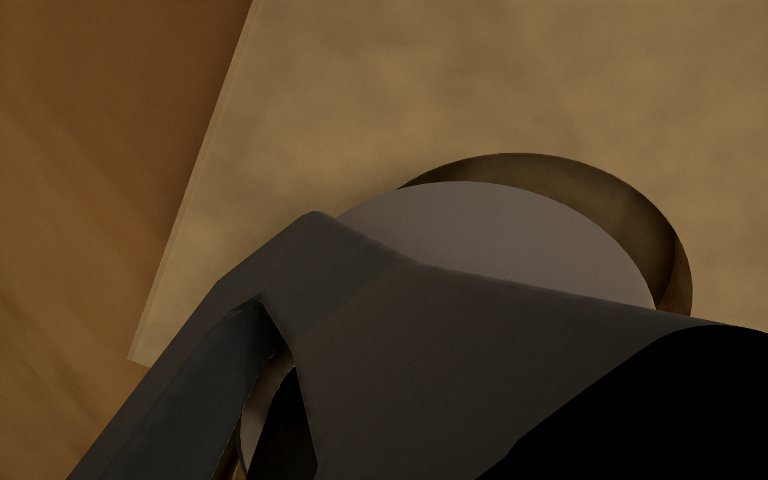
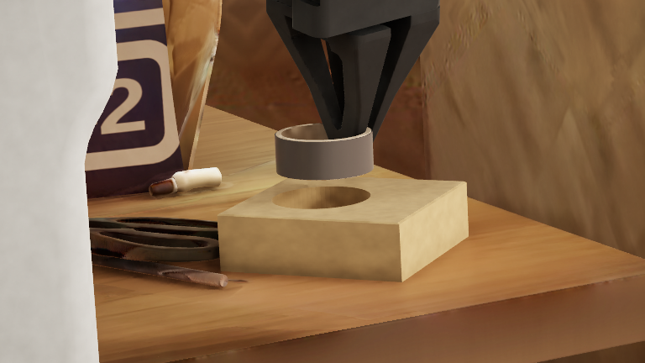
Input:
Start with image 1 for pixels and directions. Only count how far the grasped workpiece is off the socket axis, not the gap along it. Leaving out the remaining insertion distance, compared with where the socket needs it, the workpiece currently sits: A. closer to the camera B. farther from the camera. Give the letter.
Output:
A
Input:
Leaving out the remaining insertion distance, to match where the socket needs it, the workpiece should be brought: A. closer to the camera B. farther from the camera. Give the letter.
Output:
B
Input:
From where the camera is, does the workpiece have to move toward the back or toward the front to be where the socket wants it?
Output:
back
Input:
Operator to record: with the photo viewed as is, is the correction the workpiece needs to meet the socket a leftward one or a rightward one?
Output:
Rightward
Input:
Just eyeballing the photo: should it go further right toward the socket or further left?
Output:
It should go further right.
